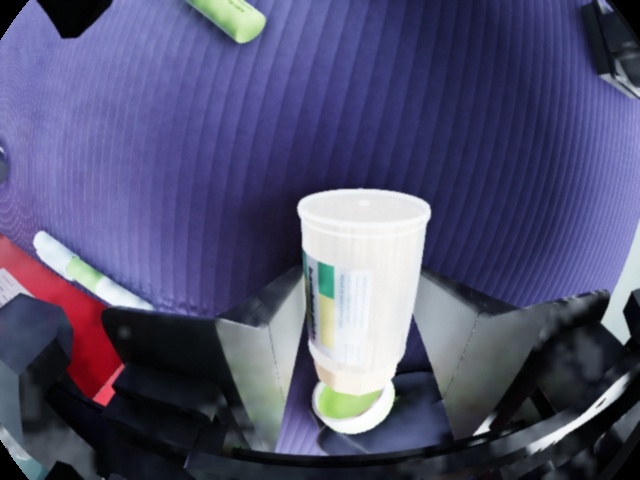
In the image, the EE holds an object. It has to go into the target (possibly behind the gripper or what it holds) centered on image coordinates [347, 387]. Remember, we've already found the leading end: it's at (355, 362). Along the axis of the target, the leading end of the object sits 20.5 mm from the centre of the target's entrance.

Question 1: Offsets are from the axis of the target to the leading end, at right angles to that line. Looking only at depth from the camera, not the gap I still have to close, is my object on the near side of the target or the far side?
It's on the near side.
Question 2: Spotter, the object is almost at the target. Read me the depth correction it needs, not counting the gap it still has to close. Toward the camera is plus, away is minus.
-8.5 mm
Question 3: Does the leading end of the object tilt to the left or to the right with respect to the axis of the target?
Left
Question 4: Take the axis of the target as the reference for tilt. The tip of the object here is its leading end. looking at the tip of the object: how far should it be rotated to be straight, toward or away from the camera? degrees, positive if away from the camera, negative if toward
-15°
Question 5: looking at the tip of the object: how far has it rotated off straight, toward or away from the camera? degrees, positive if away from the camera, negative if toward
+15°
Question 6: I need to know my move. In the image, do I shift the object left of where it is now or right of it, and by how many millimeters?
Left of it, 10.9 mm
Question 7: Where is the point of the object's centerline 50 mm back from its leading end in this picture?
(361, 272)
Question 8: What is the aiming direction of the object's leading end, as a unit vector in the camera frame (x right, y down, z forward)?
[0.03, 0.92, 0.38]
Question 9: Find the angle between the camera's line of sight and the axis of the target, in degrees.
44°
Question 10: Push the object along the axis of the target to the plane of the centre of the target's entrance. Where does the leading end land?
(371, 385)
